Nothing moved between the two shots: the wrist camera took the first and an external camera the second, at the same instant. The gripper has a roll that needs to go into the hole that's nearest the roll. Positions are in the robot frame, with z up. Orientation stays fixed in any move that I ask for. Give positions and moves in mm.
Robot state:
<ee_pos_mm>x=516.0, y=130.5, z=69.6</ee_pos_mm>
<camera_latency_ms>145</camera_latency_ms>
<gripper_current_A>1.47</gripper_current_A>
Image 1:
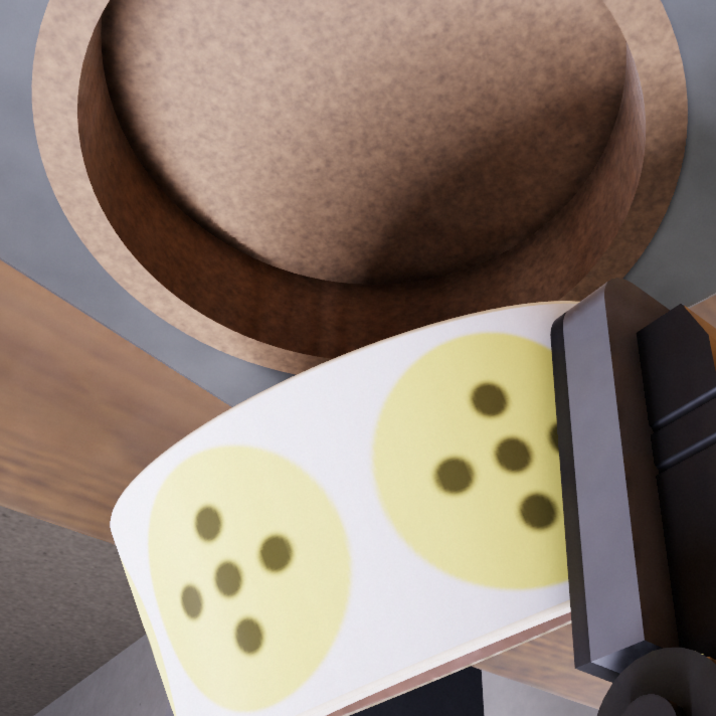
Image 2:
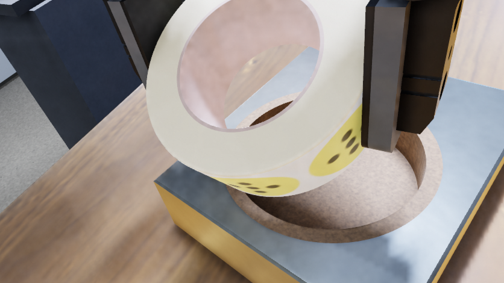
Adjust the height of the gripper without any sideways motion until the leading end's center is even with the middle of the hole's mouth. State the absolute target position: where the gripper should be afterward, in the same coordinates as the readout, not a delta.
x=516.0, y=130.5, z=39.6
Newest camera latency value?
145 ms
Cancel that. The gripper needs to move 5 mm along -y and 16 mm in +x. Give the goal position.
x=532.0, y=125.5, z=69.6
